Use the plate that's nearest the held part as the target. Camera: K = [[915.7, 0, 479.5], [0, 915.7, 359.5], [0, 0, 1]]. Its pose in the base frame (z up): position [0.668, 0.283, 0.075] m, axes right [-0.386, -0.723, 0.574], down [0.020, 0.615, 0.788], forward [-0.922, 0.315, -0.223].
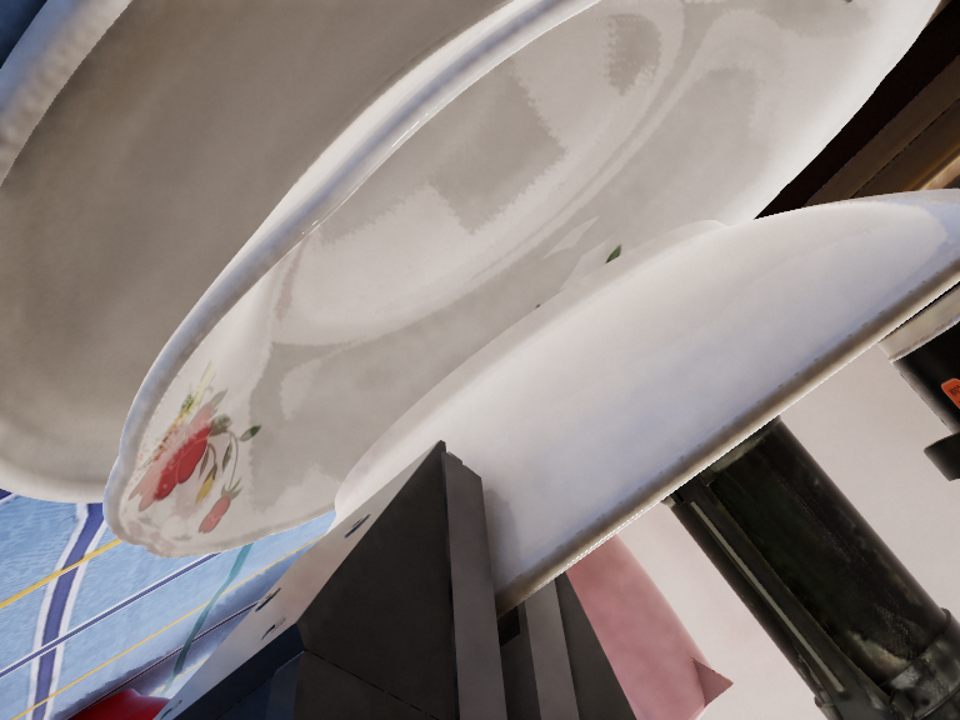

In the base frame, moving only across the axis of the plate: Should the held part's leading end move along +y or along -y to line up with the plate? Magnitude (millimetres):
16.9 mm -y
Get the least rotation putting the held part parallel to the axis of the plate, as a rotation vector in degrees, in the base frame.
[0, 0, 0]
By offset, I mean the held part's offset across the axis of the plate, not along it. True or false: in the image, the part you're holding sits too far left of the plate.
True
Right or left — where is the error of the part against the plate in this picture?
Left
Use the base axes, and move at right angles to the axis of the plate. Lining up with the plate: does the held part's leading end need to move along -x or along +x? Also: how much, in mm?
5.8 mm +x
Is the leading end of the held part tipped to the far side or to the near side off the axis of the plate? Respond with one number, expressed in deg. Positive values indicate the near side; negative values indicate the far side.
0.2
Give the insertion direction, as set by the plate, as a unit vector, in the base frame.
[0.00, 0.00, -1.00]
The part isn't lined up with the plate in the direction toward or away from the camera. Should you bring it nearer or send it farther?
Nearer
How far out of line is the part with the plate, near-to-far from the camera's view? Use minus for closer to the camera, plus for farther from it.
+9.9 mm
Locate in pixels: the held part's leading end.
[533, 376]
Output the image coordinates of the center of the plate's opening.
[558, 284]
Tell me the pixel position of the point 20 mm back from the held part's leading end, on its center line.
[592, 456]
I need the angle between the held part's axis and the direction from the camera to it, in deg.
80.1
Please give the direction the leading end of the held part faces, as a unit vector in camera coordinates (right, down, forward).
[-0.57, -0.79, 0.22]
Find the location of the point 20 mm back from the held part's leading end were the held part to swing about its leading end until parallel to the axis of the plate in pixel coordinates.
[592, 456]
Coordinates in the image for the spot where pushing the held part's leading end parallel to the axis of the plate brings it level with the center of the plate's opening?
[505, 338]
